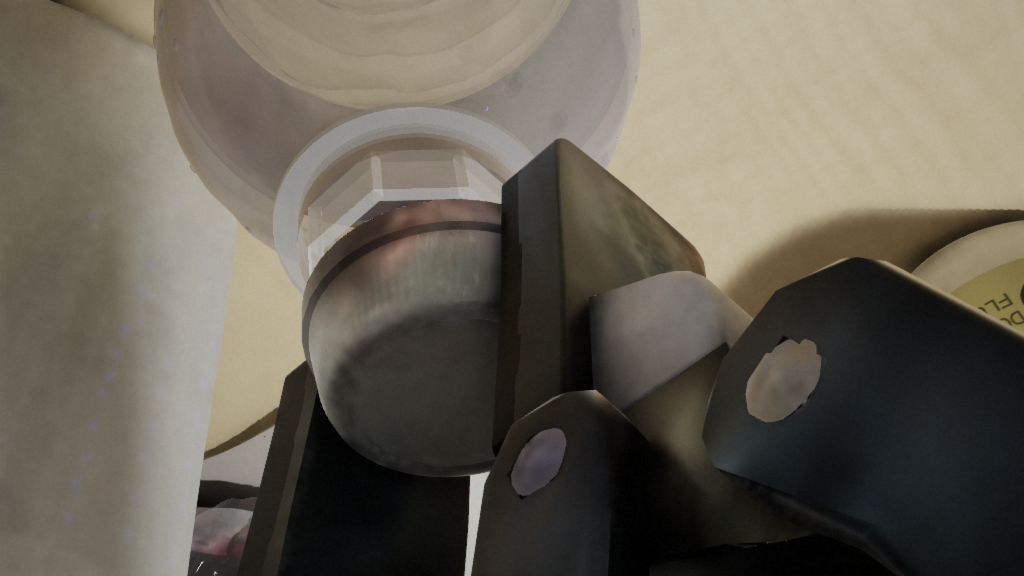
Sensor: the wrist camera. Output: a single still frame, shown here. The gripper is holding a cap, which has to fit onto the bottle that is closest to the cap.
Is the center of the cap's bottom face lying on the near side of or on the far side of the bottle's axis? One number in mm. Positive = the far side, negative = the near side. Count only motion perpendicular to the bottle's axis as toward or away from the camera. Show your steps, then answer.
Leading end at (448, 312), bottle at (420, 280)
Gap along the axis ≈ 5.5 mm
Pushed straight on, it lands at (444, 279)
Its miss has a component of 1.8 px to the far side
Scale that way ≈ 7.44 px/mm
Offset = 1.8 / 7.44 = 0.2 mm
Answer: 0.2

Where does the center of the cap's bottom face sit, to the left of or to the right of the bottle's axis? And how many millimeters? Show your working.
Leading end at (448, 312), bottle at (420, 280)
Gap along the axis ≈ 5.5 mm
Pushed straight on, it lands at (444, 279)
Its miss has a component of 24.6 px right
Scale that way ≈ 9.53 px/mm
Offset = 24.6 / 9.53 = 2.6 mm
Answer: 2.6 mm right

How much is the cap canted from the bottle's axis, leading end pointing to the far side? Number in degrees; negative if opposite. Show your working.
Leading end at (448, 312)
10 mm back along its center line: (457, 386)
If it were straight, that would be at (456, 380)
The difference has a component of 7.0 px to the far side
At about 7.61 px/mm, that's 7.0 / 7.61 = 0.9 mm
Its rear end leans asin(0.9 / 10) = 5° that way, so its leading end points to the near side
Answer: -5
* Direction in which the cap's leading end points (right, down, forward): [-0.12, -0.69, 0.71]
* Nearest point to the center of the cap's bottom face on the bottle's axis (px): (423, 313)
